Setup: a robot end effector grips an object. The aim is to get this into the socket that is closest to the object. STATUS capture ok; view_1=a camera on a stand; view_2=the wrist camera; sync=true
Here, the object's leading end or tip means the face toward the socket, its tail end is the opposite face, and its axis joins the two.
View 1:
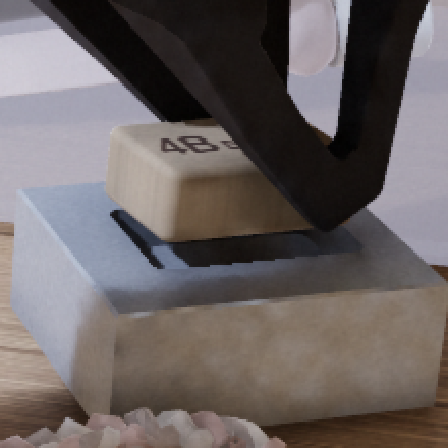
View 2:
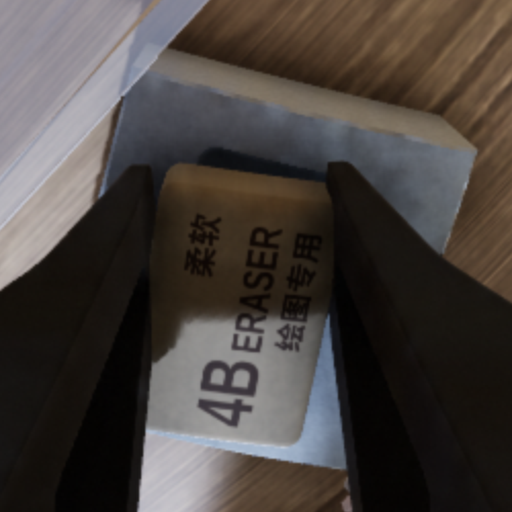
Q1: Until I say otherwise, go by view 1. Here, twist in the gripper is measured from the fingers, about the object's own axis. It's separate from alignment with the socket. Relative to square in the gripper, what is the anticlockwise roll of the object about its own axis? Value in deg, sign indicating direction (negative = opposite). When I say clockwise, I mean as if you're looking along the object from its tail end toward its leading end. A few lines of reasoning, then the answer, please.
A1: Across its leading end, its midline runs from (130, 220) to (318, 201)
Square in the fingers, that would run from (140, 226) to (308, 195)
So it's rolled about 10° clockwise
=> -10

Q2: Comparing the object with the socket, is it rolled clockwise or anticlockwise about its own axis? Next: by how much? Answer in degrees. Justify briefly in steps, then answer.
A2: Across its leading end, its midline runs from (130, 220) to (318, 201)
Matched to the socket, that would run from (125, 215) to (324, 206)
So it's rolled about 6° anticlockwise
=> 6° anticlockwise

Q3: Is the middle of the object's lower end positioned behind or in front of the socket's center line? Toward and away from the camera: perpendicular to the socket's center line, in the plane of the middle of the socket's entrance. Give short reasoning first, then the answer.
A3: View 1: leading end at (226, 210), socket at (235, 230)
View 2: leading end at (233, 290), socket at (252, 282)
Let g be the gap along the axis, d the offset away from view 1's camera, and s the offset to the right in view 1
s ≈ -1.9 mm
In view 1 it looks 3.3 mm out along the axis: 0.91 g + 0.41 d = 3.3
In view 2 it looks 1.1 mm out along the axis: 0.42 g - 0.63 d - 0.65 s = 1.1
Solving: g = 2.7 mm, d = 2.0 mm
=> Behind

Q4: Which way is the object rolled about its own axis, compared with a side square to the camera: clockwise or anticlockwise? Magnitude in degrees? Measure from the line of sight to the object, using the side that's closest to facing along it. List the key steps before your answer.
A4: Across its leading end, its midline runs from (130, 220) to (318, 201)
Square to the camera, that would run from (119, 197) to (334, 224)
So it's rolled about 32° anticlockwise
=> 32° anticlockwise

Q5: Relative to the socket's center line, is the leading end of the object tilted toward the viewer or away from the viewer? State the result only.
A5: Toward
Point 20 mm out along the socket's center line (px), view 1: (245, 126)
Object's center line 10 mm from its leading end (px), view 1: (232, 159)
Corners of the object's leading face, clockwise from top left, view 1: (99, 194), (284, 177), (354, 227), (163, 246)
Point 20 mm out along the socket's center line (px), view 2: (257, 344)
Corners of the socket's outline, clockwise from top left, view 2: (202, 143), (371, 183), (297, 402), (139, 368)
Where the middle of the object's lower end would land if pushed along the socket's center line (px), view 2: (233, 283)
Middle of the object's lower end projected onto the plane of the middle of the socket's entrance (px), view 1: (225, 224)
